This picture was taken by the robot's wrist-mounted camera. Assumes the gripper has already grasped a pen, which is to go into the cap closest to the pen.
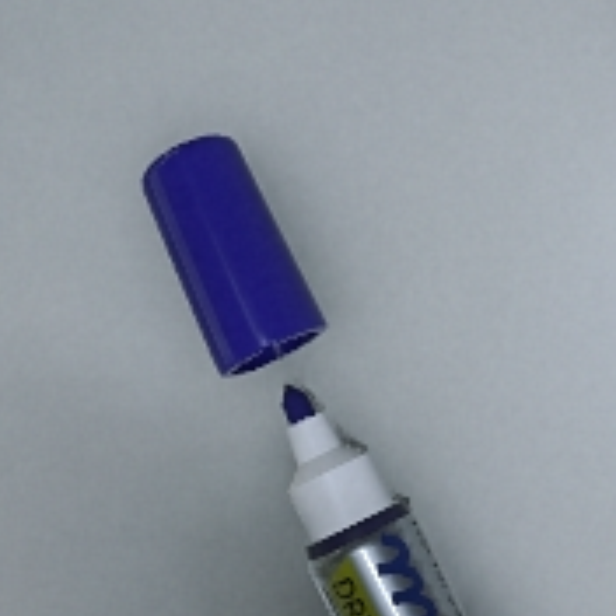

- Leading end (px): (285, 382)
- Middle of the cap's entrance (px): (275, 353)
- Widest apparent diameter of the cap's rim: 96 px
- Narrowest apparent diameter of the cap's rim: 13 px
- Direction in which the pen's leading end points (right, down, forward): [-0.43, -0.90, -0.03]
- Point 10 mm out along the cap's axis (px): (302, 409)

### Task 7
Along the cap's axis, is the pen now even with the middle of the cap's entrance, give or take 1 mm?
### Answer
No
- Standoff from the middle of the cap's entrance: 4.8 mm
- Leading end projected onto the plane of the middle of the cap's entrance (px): (273, 355)

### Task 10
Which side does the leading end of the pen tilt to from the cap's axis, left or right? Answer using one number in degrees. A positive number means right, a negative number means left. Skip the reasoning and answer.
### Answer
0

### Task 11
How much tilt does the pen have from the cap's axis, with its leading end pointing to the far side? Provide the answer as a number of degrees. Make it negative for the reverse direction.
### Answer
0

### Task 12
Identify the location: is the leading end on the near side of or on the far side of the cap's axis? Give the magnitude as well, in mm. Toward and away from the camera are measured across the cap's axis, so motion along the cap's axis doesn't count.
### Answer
Can't tell exactly from this view: probably between 8.0 mm to the near side and 10.0 mm to the far side. A closer look or another angle would help.

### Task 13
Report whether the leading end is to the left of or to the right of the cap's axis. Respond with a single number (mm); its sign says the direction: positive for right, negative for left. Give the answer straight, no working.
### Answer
-0.5
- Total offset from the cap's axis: 1.7 mm
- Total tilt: 0°
